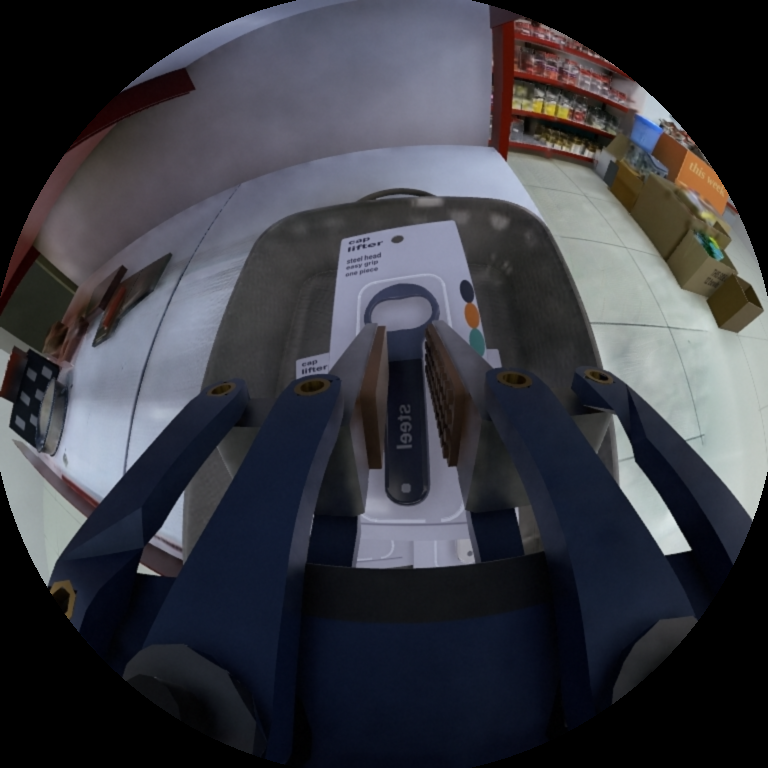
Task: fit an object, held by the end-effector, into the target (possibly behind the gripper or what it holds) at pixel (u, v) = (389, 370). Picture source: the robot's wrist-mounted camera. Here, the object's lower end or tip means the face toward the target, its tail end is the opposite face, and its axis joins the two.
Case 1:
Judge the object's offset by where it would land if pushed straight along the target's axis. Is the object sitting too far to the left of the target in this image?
No
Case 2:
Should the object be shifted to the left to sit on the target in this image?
Yes
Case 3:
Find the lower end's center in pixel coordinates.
(403, 344)
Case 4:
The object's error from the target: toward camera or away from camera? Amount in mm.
Away from camera, 4 mm.
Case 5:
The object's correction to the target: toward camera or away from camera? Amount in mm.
Toward camera, 4 mm.
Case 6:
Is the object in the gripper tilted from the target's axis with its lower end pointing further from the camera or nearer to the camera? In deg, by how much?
1 degree further
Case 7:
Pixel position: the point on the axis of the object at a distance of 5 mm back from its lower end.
(401, 339)
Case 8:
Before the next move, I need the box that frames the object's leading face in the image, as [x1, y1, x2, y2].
[324, 221, 502, 535]
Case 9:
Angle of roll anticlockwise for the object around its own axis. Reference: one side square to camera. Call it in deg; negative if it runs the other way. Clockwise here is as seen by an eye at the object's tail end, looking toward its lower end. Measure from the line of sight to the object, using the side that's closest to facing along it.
-16
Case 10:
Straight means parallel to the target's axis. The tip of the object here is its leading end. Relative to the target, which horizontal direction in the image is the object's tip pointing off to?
Right
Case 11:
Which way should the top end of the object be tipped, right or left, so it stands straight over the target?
It should be tipped right.
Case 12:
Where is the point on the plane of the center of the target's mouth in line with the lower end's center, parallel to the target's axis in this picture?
(406, 359)
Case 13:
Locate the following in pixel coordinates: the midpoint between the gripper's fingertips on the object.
(406, 351)
